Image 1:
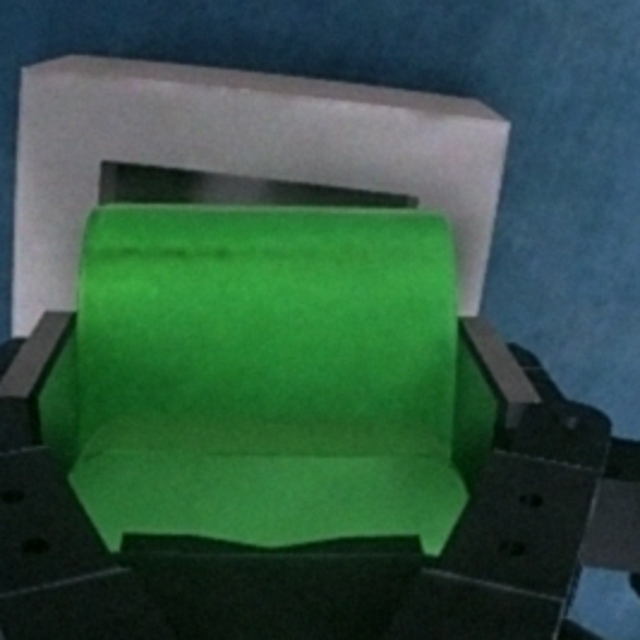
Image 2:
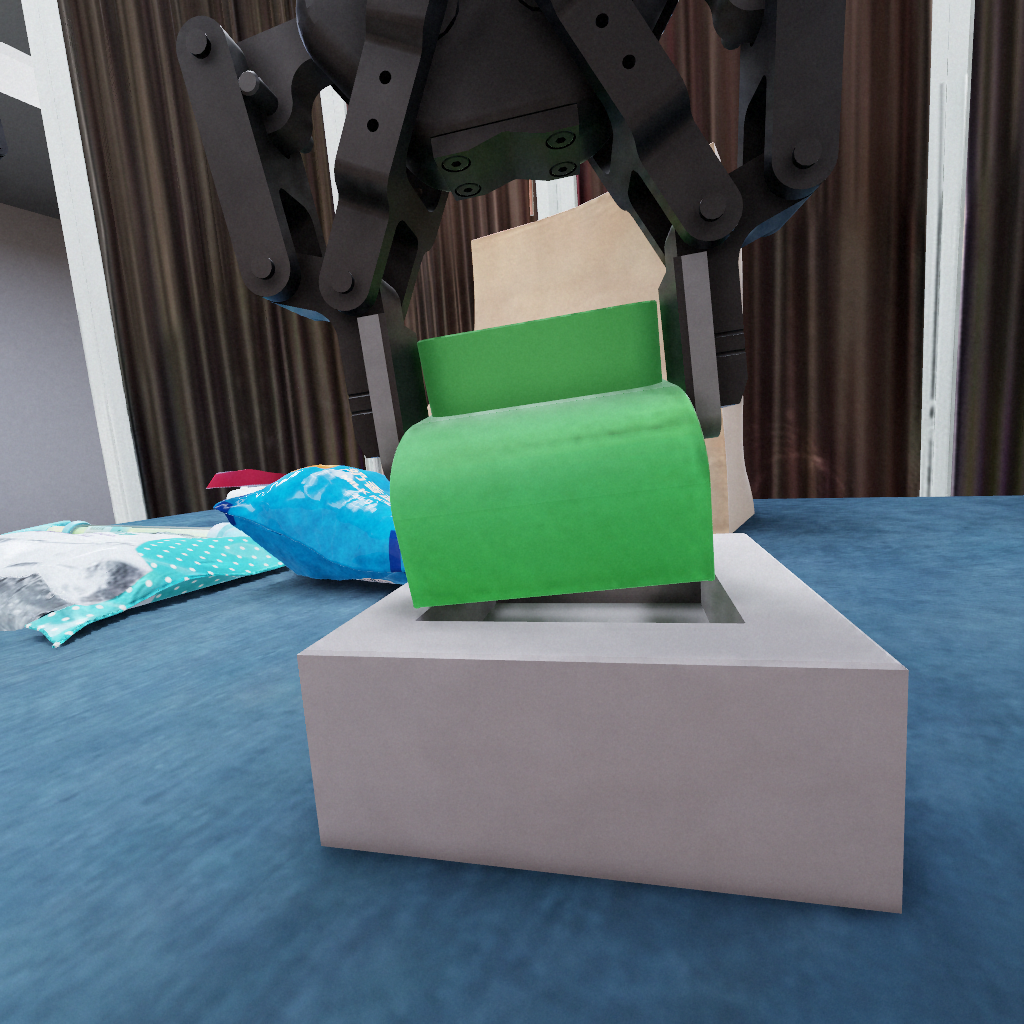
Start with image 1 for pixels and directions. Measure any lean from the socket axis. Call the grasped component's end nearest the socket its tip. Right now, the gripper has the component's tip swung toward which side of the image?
Left
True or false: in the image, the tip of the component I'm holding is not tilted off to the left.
False
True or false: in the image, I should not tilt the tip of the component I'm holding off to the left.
True
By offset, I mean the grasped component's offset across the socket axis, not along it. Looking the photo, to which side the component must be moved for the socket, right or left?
Left
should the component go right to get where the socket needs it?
no
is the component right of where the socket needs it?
yes
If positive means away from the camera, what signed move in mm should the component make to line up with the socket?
-2 mm
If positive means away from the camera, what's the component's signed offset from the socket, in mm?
+2 mm
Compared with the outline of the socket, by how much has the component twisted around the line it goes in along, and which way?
Anticlockwise, 5°.
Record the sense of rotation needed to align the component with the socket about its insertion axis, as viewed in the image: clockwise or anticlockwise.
clockwise
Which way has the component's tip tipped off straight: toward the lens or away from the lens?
Away from the lens, by 11°.
